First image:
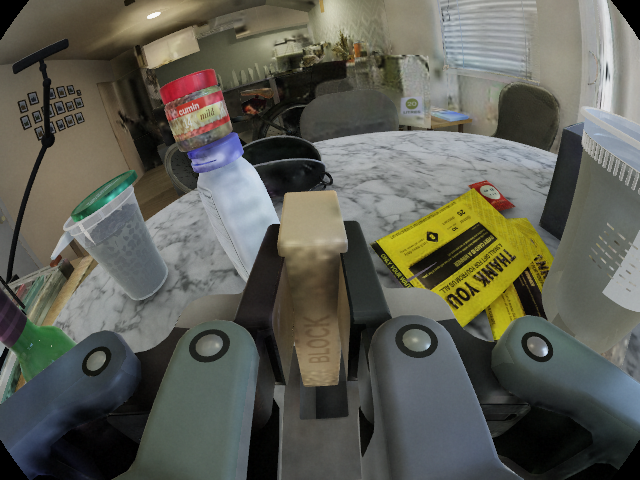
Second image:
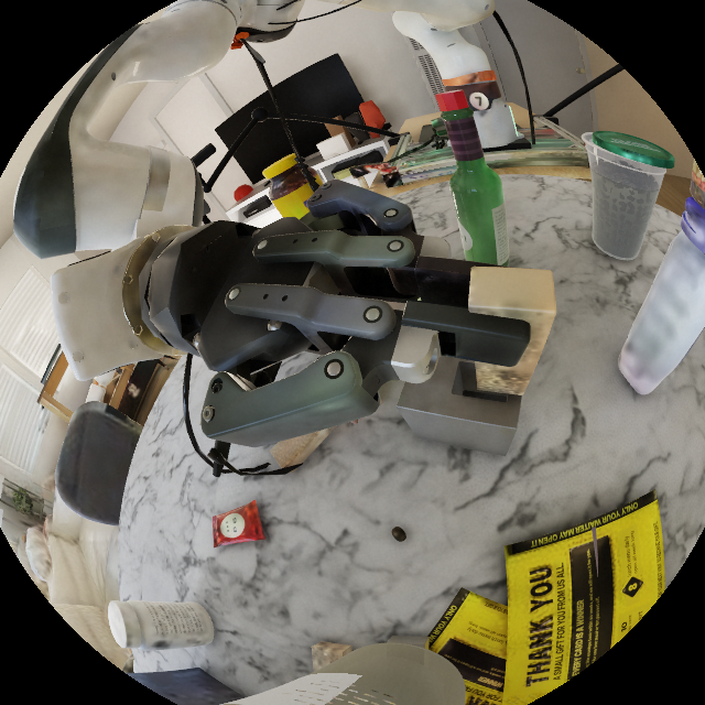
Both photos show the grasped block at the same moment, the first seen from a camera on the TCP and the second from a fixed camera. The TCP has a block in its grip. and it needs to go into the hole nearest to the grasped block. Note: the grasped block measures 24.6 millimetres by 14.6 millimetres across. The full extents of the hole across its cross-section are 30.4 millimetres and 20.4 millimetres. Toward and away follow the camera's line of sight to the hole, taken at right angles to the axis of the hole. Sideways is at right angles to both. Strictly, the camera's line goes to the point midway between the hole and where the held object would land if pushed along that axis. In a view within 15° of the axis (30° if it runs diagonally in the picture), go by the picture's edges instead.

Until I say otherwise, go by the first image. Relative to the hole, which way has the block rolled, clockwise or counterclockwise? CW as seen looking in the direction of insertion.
counterclockwise
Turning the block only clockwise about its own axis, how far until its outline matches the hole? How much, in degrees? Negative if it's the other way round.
2
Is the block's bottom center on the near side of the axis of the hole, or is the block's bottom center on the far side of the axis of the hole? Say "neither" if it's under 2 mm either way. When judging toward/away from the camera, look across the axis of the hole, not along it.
far side
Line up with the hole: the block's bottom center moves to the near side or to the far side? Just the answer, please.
near side
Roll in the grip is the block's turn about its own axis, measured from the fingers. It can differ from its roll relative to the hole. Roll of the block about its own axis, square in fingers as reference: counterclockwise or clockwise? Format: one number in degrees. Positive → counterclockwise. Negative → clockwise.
2
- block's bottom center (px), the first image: (319, 361)
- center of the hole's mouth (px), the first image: (322, 386)
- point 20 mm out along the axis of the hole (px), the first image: (313, 369)
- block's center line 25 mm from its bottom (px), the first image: (317, 331)
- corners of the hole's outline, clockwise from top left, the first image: (300, 358), (343, 353), (348, 416), (299, 419)
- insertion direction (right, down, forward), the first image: [0.18, 0.77, 0.61]
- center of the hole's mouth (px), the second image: (482, 380)
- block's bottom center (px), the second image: (501, 379)
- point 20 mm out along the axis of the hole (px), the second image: (481, 360)
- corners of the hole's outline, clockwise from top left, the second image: (458, 361), (511, 367), (506, 402), (450, 393)
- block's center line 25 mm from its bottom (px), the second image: (505, 360)
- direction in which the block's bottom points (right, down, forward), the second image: [0.44, 0.42, 0.80]
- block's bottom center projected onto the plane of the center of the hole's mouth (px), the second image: (501, 382)
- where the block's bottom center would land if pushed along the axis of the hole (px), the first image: (321, 364)
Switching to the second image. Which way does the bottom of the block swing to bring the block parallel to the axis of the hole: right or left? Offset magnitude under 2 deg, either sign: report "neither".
neither
